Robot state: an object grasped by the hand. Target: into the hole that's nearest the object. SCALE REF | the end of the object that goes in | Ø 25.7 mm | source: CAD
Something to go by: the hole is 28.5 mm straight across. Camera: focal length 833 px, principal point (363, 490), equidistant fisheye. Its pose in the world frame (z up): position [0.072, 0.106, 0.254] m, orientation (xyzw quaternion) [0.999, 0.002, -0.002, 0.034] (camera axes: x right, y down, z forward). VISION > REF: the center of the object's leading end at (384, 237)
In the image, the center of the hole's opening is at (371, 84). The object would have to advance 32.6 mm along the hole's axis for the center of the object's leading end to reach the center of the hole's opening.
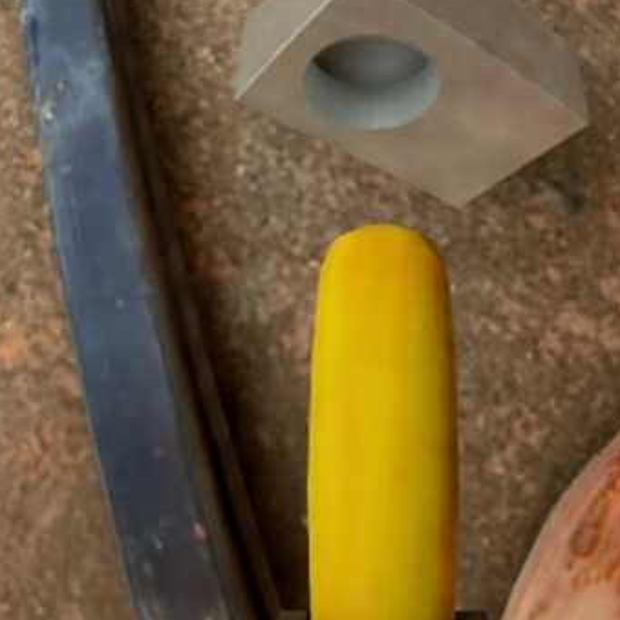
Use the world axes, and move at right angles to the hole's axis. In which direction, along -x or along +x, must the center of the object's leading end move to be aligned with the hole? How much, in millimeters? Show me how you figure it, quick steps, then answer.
Move right ≈ -2.4 mm, along [1.00, 0.01, 0.01]
Move farther from the camera ≈ -11.0 mm, along [0.01, -0.37, -0.93]
x: -2.4 × 1.0 + -11.0 × 0.01 = -2.5 mm
Answer: 2.5 mm -x
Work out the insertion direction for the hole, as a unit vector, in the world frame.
[0.00, 0.93, -0.37]
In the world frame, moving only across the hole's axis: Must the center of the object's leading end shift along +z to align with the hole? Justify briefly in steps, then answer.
Move right ≈ -2.4 mm, along [1.00, 0.01, 0.01]
Move farther from the camera ≈ -11.0 mm, along [0.01, -0.37, -0.93]
z: -2.4 × 0.01 + -11.0 × -0.93 = 10.2 mm
Answer: Yes
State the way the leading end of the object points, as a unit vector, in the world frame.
[0.00, 0.98, -0.21]
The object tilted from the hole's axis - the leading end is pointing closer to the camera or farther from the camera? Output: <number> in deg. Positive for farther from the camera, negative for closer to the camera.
-10
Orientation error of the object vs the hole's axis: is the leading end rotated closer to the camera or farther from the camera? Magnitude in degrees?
10° closer
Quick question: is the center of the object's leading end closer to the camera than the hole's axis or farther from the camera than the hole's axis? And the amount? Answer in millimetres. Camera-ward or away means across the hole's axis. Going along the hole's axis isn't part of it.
11.0 mm farther
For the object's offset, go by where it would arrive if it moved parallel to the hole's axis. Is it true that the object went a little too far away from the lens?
Yes
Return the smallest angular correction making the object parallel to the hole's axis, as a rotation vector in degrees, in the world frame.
[-10, 0, 0]
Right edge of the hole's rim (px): (440, 85)
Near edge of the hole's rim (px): (370, 34)
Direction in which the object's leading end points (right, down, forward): [0.01, -0.99, 0.14]
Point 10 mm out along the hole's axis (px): (371, 118)
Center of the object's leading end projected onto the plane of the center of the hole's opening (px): (383, 119)
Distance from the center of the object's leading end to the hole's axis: 11.3 mm
